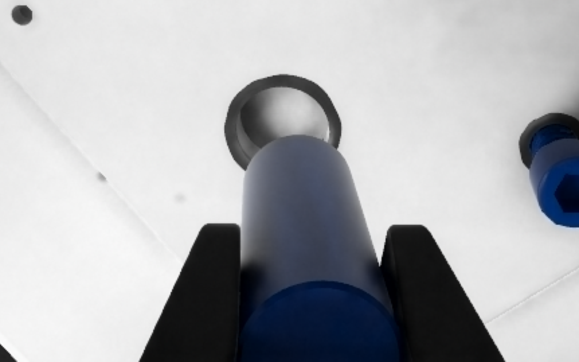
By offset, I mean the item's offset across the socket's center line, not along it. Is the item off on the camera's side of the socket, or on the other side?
the camera's side
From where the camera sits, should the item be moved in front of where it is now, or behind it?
behind
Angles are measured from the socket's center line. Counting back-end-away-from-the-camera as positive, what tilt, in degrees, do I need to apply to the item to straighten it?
8 degrees
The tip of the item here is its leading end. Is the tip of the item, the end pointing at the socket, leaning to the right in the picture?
No
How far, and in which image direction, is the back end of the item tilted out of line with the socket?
5° to the right
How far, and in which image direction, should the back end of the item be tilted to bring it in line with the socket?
5° to the left
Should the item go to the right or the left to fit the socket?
It should go to the left.
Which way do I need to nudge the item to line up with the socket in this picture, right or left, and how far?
Left, 4 mm
